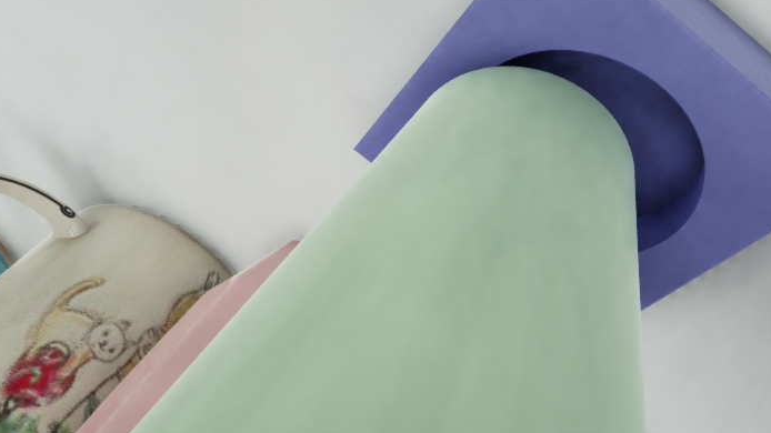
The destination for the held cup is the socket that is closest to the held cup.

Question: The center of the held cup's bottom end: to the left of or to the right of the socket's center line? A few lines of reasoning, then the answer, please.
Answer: Leading end at (521, 161), socket at (574, 162)
Gap along the axis ≈ 3.1 mm
Pushed straight in, it lands at (524, 154)
Its miss has a component of 48.3 px left
Scale that way ≈ 3.68 px/mm
Offset = 48.3 / 3.68 = 13.1 mm
So: Left
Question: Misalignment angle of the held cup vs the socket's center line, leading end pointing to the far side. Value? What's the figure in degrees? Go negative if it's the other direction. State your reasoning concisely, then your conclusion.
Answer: If it were straight, the held cup would be seen about 40° from end-on
It's seen about 38° from end-on
Its back end leans 40 - 38 = 2° to the near side, so its leading end points to the far side
So: 2
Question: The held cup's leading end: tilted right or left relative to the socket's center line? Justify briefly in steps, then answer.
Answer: Leading end at (521, 161)
50 mm back along its center line: (472, 295)
If it were straight, that would be at (457, 293)
The difference has a component of 13.8 px right
At about 4.6 px/mm, that's 13.8 / 4.6 = 3.0 mm
Its back end leans asin(3.0 / 50) = 3° that way, so its leading end points left
So: Left
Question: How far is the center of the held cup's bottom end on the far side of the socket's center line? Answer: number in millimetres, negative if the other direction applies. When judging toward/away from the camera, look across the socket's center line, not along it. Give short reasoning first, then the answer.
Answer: Leading end at (521, 161), socket at (574, 162)
Gap along the axis ≈ 3.1 mm
Pushed straight in, it lands at (524, 154)
Its miss has a component of 12.8 px to the far side
Scale that way ≈ 2.85 px/mm
Offset = 12.8 / 2.85 = 4.5 mm
So: 4.5
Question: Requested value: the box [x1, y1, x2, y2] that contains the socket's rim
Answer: [456, 49, 704, 256]
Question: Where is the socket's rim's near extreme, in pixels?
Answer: (620, 62)
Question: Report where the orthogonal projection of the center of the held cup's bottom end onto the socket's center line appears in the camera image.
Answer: (571, 168)
